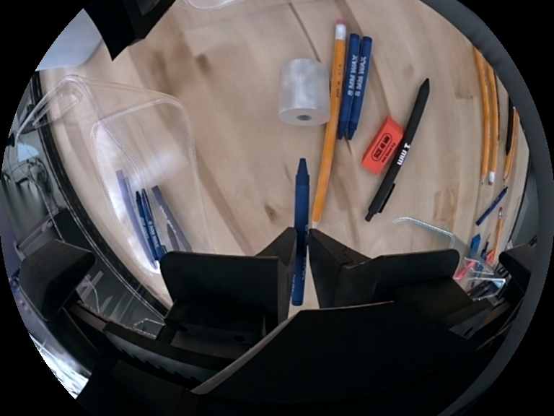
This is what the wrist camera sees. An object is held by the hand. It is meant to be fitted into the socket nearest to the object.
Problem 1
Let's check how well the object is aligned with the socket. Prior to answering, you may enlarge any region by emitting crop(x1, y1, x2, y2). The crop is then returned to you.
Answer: crop(250, 90, 390, 230)
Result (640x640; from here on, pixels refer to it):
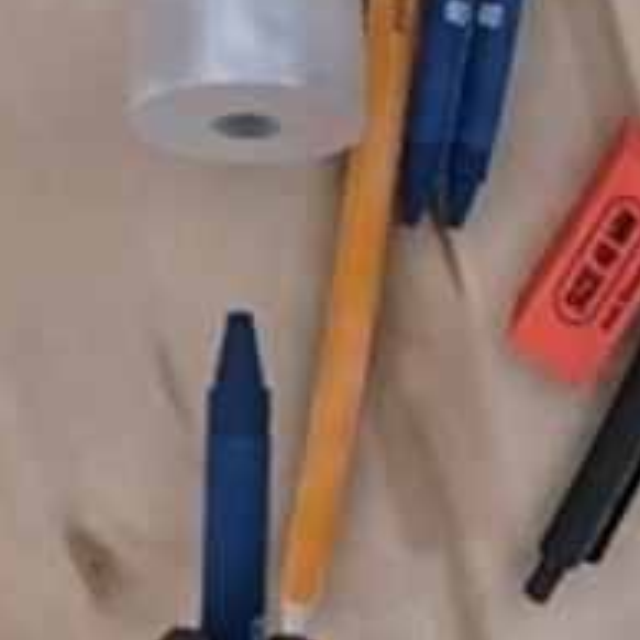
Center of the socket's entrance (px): [246, 126]
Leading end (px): [239, 311]
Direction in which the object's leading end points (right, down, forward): [0.01, -0.99, -0.12]
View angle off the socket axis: 69.6°
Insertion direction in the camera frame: [0.03, -0.99, -0.12]
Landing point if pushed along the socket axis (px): [242, 132]

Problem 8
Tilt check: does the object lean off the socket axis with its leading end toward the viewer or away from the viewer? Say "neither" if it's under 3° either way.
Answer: neither

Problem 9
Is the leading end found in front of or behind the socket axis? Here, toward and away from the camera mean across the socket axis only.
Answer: Behind

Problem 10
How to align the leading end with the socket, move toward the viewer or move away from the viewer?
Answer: Toward
